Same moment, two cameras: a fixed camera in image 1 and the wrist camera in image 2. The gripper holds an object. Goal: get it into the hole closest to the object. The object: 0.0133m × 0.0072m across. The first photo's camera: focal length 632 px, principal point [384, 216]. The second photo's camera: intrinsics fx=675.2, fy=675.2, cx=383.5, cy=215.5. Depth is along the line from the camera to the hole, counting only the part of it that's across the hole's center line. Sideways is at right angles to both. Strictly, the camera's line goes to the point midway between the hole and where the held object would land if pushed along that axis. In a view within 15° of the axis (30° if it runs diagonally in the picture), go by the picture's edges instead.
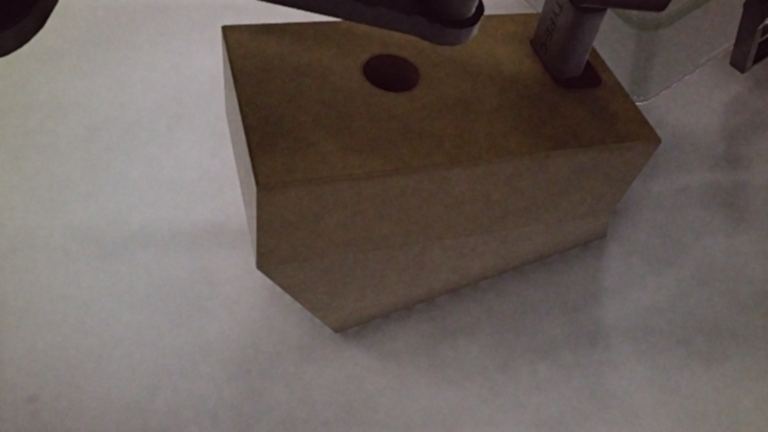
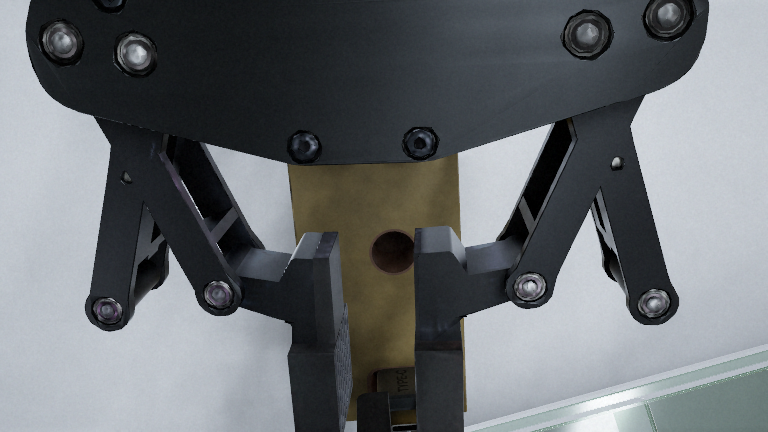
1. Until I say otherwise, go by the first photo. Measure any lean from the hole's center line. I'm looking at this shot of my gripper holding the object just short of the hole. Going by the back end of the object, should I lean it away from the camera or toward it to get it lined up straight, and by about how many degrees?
Away from the camera, 3°
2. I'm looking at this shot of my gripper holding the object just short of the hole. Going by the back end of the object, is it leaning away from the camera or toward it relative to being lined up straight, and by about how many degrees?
Toward the camera, 3°
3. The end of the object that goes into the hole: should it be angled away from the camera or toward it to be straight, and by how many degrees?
Toward the camera, 3°
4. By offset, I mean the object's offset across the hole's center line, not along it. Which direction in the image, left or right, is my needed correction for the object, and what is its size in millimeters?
Right, 2 mm
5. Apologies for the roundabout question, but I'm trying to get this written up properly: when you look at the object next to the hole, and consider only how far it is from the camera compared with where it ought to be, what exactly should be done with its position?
Move it farther from the camera
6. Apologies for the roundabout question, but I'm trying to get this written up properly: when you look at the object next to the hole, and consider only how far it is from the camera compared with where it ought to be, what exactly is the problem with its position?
It's too close to the camera
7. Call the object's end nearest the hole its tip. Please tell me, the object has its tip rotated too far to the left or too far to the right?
Too far to the right.
